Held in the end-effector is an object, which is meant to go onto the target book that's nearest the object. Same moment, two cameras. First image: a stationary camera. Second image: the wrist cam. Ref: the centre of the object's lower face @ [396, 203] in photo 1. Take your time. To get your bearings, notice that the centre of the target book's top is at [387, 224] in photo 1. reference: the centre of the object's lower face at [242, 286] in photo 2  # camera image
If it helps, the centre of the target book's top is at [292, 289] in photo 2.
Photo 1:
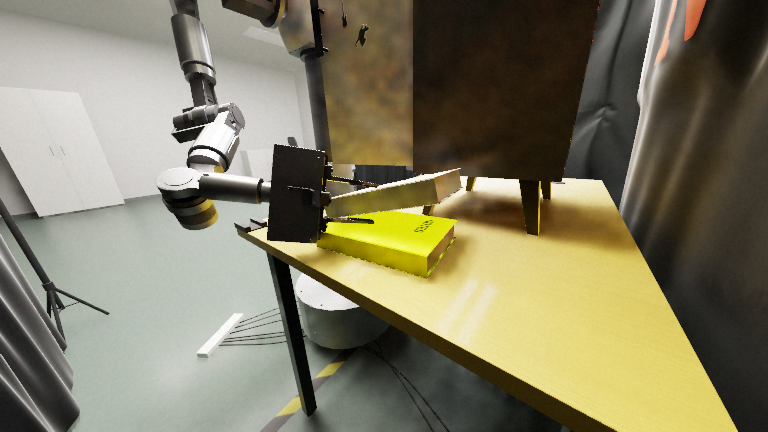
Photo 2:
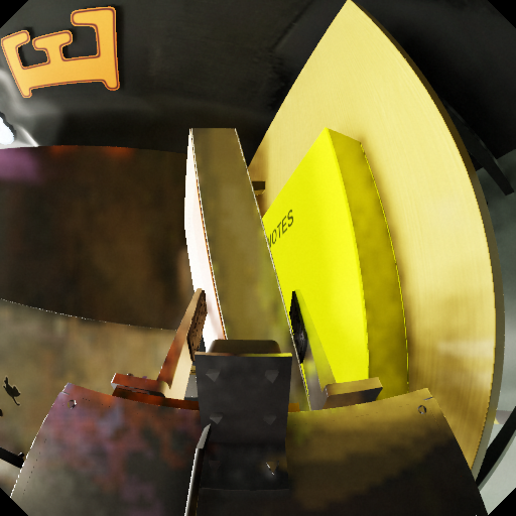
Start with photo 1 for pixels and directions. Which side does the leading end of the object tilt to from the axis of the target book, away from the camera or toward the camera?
toward

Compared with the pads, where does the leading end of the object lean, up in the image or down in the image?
down

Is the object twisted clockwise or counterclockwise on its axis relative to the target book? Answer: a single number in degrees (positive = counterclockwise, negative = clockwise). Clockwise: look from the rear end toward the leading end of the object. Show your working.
Across its leading end, its midline runs from [353, 209] to [453, 194]
Matched to the target book, that would run from [353, 209] to [453, 194]
So it's rolled about 0°
=> 0

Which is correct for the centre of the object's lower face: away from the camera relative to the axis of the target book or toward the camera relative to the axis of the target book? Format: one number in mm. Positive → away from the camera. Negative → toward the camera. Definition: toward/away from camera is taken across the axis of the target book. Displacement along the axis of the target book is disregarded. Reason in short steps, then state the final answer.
Photo 1: leading end at [396, 203], target book at [387, 224]
Photo 2: leading end at [242, 286], target book at [292, 289]
Let g be the gap along the axis, d the offset away from photo 1's camera, and s the offset to the right in photo 1
s ≈ 20.7 mm
In photo 1 it looks 43.3 mm out along the axis: 0.93 g + 0.35 d - 0.01 s = 43.3
In photo 2 it looks 1.0 mm across the axis (down is positive): 0.71 d - 0.7 s = 1.0
Solving: g = 38.6 mm, d = 21.8 mm
=> +21.8

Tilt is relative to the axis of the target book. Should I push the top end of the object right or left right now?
Right

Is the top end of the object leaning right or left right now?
Left

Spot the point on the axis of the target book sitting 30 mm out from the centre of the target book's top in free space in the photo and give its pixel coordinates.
[386, 210]

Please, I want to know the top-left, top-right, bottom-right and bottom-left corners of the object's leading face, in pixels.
[327, 219], [373, 202], [464, 187], [438, 204]

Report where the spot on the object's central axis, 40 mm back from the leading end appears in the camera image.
[392, 184]

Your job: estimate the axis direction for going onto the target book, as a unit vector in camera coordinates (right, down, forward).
[0.04, 0.95, 0.32]

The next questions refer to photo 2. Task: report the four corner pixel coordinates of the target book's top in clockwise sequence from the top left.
[325, 126], [363, 457], [261, 404], [260, 220]

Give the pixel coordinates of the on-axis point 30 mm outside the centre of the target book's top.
[260, 287]

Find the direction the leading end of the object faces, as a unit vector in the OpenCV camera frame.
[0.93, -0.12, 0.34]

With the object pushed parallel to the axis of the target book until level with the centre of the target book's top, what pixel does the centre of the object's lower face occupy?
[279, 289]

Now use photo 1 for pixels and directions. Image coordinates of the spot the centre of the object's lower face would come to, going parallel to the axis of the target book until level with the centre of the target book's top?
[396, 220]

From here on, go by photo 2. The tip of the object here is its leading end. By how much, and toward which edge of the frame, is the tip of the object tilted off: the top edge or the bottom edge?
14° toward the top edge

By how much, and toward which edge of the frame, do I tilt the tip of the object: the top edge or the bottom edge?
14° toward the bottom edge

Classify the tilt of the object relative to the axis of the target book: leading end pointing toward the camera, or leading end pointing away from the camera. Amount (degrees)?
away, 2 degrees

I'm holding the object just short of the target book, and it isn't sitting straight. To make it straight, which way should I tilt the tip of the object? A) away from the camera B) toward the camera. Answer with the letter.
B
